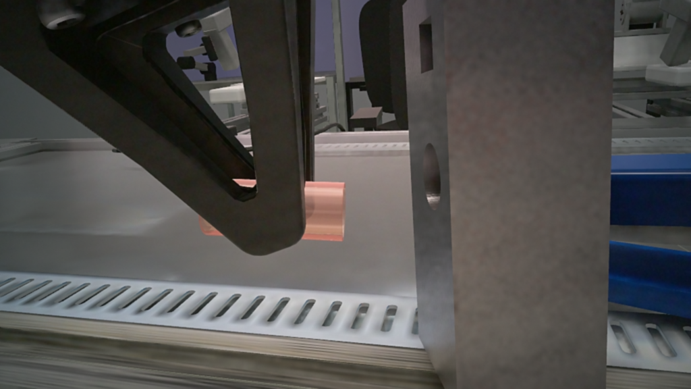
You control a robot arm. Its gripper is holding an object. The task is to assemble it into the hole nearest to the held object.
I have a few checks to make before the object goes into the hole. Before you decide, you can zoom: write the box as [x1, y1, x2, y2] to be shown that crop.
[270, 110, 480, 320]
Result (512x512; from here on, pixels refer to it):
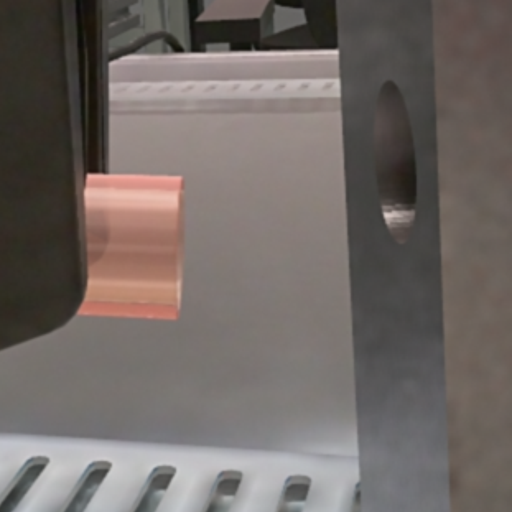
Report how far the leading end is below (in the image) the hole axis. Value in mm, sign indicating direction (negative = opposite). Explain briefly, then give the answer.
Leading end at (180, 248), hole at (393, 162)
Gap along the axis ≈ 22.9 mm
Pushed straight in, it lands at (396, 229)
Its miss has a component of 67.1 px down in the image
Scale that way ≈ 9.53 px/mm
Offset = 67.1 / 9.53 = 7.0 mm
So: 7.0
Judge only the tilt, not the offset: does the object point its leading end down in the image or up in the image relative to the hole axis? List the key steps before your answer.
Leading end at (180, 248)
10 mm back along its center line: (85, 244)
If it were straight, that would be at (84, 256)
The difference has a component of 11.3 px up in the image
At about 9.6 px/mm, that's 11.3 / 9.6 = 1.2 mm
Its back end leans asin(1.2 / 10) = 7° that way, so its leading end points down in the image
So: down
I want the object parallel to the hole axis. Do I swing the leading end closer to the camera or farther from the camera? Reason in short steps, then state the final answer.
If it were straight, the object would be seen about 87° from end-on
It's seen about 93° from end-on
Its back end leans 93 - 87 = 6° farther from the camera, so its leading end points closer to the camera
So: farther
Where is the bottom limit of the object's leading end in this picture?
(178, 320)
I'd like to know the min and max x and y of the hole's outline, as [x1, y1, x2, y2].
[374, 79, 416, 243]
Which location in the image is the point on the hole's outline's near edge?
(415, 157)
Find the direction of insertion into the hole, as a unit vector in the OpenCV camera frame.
[0.99, -0.08, 0.07]
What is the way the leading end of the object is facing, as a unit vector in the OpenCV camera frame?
[1.00, 0.03, -0.05]
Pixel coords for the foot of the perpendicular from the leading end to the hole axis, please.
(175, 180)
